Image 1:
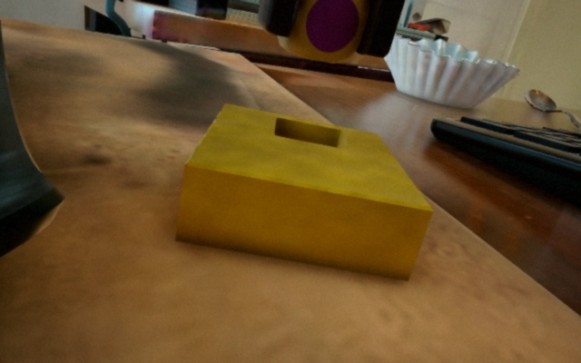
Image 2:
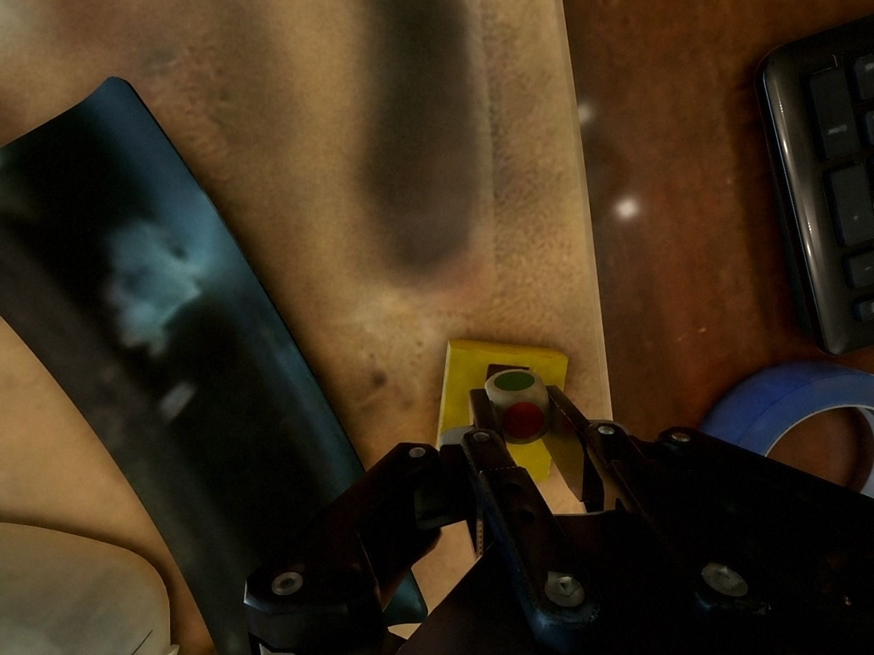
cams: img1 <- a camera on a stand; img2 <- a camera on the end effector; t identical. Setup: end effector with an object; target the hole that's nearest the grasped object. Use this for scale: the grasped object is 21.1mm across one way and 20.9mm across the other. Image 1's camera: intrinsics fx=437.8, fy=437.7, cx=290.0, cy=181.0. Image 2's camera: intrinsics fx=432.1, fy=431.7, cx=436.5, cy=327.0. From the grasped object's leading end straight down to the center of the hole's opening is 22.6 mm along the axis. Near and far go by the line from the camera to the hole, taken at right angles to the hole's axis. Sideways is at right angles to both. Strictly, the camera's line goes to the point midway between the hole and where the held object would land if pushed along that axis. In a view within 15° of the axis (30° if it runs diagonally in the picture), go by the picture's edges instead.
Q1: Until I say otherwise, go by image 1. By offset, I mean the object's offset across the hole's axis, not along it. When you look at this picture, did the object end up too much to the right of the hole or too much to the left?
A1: left

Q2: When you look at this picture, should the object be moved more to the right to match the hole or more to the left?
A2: right

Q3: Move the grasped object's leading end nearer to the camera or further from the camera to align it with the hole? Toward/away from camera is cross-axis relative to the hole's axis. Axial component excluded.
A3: Nearer

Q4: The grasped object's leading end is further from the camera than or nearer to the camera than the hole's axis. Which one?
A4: Further

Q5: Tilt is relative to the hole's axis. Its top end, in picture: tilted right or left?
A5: right

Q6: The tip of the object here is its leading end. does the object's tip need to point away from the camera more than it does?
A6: no

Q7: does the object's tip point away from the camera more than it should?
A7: yes

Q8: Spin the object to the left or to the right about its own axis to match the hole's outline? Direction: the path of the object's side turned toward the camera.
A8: Left

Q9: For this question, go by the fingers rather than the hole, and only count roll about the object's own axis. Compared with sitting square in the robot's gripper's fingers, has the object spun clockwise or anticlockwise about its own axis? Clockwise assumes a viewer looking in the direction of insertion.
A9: Anticlockwise
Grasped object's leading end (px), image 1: [312, 52]
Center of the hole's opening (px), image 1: [310, 132]
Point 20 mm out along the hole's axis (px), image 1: [325, 66]
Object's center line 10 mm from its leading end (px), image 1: [320, 18]
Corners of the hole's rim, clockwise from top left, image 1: [276, 117], [341, 130], [350, 150], [274, 135]
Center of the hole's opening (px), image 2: [509, 389]
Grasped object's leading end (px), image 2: [510, 392]
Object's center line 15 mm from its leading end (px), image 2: [518, 411]
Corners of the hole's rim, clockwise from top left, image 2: [488, 363], [536, 367], [529, 414], [481, 409]
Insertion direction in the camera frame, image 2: [-0.02, -0.19, 0.98]
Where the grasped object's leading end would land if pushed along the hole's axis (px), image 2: [501, 375]
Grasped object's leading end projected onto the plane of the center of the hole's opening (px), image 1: [296, 124]
